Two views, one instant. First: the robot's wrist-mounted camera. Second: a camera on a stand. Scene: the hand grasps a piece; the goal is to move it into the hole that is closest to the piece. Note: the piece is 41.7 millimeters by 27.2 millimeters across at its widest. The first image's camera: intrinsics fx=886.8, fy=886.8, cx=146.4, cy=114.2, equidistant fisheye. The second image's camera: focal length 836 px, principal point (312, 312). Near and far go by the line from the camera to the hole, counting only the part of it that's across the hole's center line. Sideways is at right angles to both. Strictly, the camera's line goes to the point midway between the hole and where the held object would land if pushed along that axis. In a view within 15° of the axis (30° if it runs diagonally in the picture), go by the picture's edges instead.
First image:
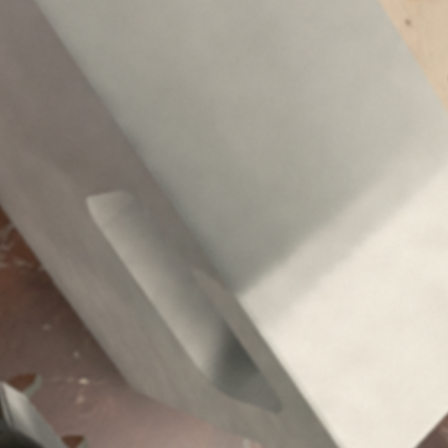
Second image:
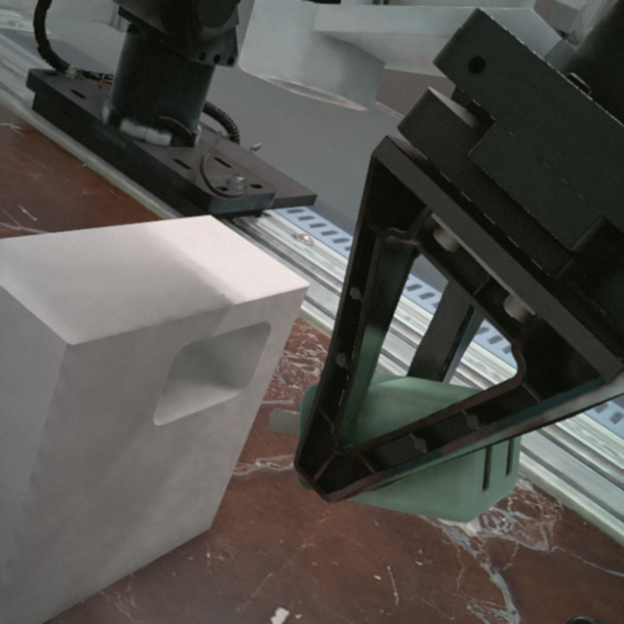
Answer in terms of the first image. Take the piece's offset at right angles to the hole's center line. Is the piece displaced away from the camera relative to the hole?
No

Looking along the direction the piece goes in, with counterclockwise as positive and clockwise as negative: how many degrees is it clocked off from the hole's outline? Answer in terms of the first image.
-10°

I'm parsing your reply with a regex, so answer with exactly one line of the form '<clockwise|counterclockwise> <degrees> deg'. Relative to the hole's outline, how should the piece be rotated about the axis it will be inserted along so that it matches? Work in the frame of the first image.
counterclockwise 10 deg

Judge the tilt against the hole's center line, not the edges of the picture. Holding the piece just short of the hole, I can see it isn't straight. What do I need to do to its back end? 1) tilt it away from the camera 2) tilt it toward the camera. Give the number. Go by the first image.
1

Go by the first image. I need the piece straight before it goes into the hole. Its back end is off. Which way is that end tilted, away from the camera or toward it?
Toward the camera.

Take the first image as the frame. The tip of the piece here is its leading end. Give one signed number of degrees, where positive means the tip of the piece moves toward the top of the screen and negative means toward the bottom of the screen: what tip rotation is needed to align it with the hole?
-11

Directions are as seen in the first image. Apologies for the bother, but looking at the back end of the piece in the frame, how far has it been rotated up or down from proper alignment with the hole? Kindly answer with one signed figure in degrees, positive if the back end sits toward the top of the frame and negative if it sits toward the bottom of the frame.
-11°

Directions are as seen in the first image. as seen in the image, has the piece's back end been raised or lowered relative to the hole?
it's been lowered.
